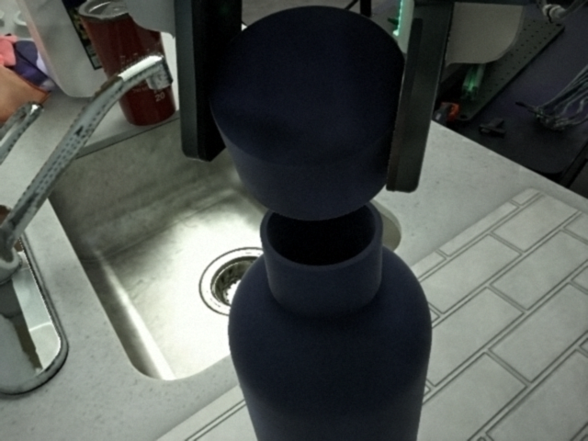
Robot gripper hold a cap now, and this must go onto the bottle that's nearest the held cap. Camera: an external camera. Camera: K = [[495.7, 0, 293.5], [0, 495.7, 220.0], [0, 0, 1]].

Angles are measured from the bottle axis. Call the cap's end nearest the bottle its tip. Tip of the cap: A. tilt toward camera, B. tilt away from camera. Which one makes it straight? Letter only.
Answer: A
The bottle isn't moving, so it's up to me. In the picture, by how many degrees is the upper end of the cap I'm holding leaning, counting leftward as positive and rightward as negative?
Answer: 1.8°
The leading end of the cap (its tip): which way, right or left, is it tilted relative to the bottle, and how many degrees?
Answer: Right, 1.8°
